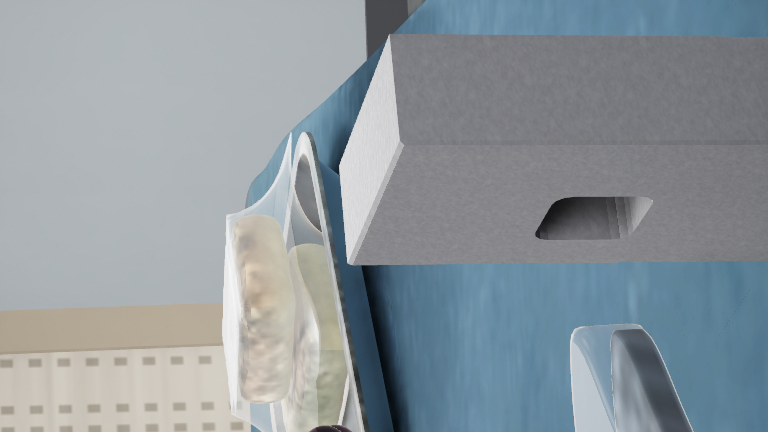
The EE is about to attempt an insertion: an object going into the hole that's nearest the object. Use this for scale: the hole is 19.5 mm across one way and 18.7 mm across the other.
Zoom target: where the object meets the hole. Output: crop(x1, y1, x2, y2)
crop(408, 72, 768, 432)
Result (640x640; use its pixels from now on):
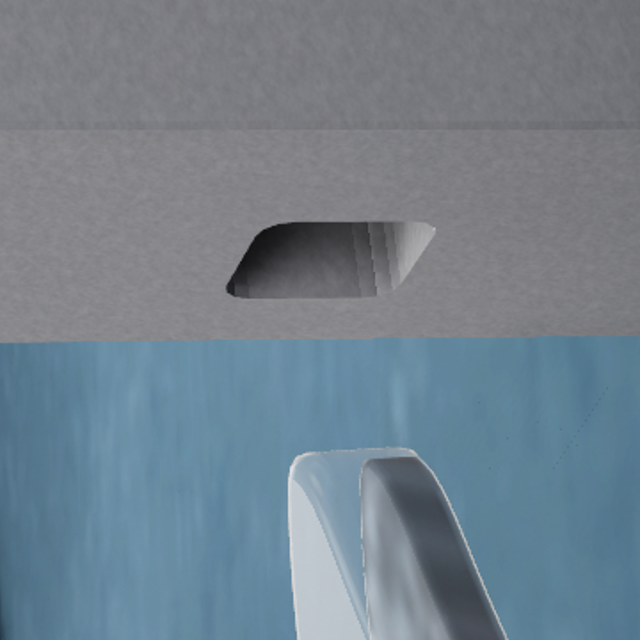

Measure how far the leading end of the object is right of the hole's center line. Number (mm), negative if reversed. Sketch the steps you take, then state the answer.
Leading end at [350, 447], hole at [329, 260]
Gap along the axis ≈ 20.4 mm
Pushed straight in, it lands at [326, 260]
Its miss has a component of 3.0 px left
Scale that way ≈ 9.85 px/mm
Offset = 3.0 / 9.85 = 0.3 mm
Final answer: -0.3

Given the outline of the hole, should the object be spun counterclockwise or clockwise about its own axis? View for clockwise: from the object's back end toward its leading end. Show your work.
Across its leading end, its midline runs from [289, 451] to [410, 443]
Matched to the hole, that would run from [287, 454] to [412, 441]
So it's rolled about 6° clockwise
Final answer: Counterclockwise

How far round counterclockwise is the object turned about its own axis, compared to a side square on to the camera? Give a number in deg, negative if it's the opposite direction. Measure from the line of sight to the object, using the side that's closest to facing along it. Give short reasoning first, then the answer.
Across its leading end, its midline runs from [289, 451] to [410, 443]
Square to the camera, that would run from [286, 461] to [414, 433]
So it's rolled about 25° clockwise
Final answer: -25

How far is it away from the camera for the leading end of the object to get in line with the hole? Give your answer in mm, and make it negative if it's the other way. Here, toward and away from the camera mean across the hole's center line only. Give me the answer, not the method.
0.1

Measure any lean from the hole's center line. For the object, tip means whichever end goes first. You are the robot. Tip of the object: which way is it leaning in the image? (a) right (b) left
b

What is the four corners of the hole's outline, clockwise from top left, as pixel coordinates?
[263, 222], [443, 221], [391, 297], [218, 299]

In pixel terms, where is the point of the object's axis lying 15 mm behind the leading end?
[381, 588]

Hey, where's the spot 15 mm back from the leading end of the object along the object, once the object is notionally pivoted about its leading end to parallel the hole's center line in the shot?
[368, 589]
